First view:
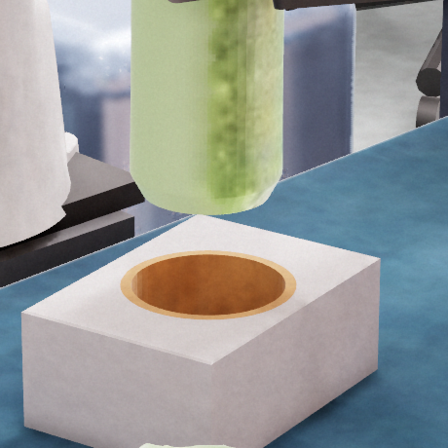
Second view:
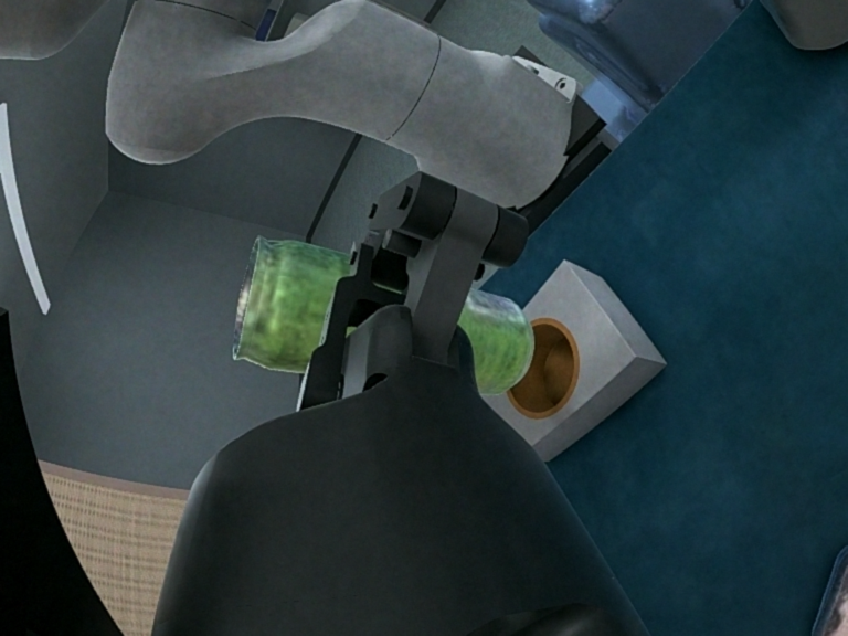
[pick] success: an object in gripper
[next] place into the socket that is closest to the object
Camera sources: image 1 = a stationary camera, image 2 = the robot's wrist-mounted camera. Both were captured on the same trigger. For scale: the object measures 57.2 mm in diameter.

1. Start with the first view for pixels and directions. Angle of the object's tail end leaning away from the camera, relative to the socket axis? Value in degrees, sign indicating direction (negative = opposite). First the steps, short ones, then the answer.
Leading end at [205, 192]
50 mm back along its center line: [207, 66]
If it were straight, that would be at [205, 66]
The difference has a component of 0.1 px further from the camera
At about 0.87 px/mm, that's 0.1 / 0.87 = 0.1 mm
Its tail end leans asin(0.1 / 50) = 0° that way
Answer: 0
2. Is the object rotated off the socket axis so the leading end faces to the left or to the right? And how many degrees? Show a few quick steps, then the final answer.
Leading end at [205, 192]
50 mm back along its center line: [207, 66]
If it were straight, that would be at [205, 66]
The difference has a component of 1.7 px to the right
At about 2.71 px/mm, that's 1.7 / 2.71 = 0.6 mm
Its tail end leans asin(0.6 / 50) = 1° that way, so its leading end points to the left
Answer: left, 1 degree
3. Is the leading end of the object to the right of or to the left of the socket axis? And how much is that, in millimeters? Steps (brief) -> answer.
Leading end at [205, 192], socket at [208, 284]
Gap along the axis ≈ 33.7 mm
Pushed straight in, it lands at [205, 275]
Its miss has a component of 2.7 px to the left
Scale that way ≈ 2.64 px/mm
Offset = 2.7 / 2.64 = 1.0 mm
Answer: left, 1.0 mm
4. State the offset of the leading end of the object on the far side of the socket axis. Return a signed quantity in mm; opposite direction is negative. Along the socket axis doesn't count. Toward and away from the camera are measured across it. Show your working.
The first view: leading end at [205, 192], socket at [208, 284]
The second view: leading end at [504, 348], socket at [538, 368]
Let g be the gap along the axis, d the offset away from the first view's camera, and s the offset to the right in the first view
s ≈ -1.0 mm
In the first view it looks 34.4 mm out along the axis: 0.92 g + 0.39 d = 34.4
In the second view it looks -8.6 mm across the axis (down is positive): -0.98 d + 0.19 s = -8.6
Solving: g = 33.8 mm, d = 8.6 mm
Answer: +8.6
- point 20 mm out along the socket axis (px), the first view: [208, 235]
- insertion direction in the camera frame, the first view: [0.01, 0.92, 0.38]
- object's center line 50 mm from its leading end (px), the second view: [435, 335]
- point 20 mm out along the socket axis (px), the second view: [517, 364]
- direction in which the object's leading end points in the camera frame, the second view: [0.84, 0.18, 0.51]
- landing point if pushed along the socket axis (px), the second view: [541, 355]
